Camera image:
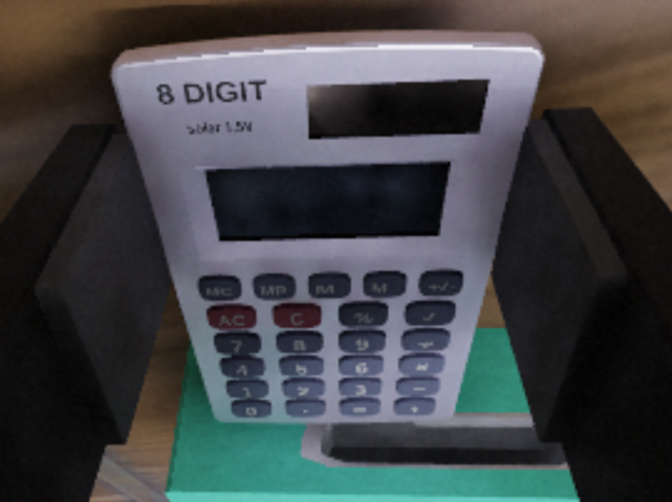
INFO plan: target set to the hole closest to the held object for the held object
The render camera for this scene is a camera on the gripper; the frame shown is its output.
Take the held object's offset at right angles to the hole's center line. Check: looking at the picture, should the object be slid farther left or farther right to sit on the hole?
Farther right
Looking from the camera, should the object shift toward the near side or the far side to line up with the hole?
Near side
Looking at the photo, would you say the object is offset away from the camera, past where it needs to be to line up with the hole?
Yes
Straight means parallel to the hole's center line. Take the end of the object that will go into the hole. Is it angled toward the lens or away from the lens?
Toward the lens
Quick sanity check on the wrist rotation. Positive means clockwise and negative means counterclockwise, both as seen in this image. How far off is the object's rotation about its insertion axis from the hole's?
-1.6°
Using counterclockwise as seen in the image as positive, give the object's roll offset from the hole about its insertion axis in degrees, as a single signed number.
1.6
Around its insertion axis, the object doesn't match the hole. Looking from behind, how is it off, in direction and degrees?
Counter-clockwise by 1.6°
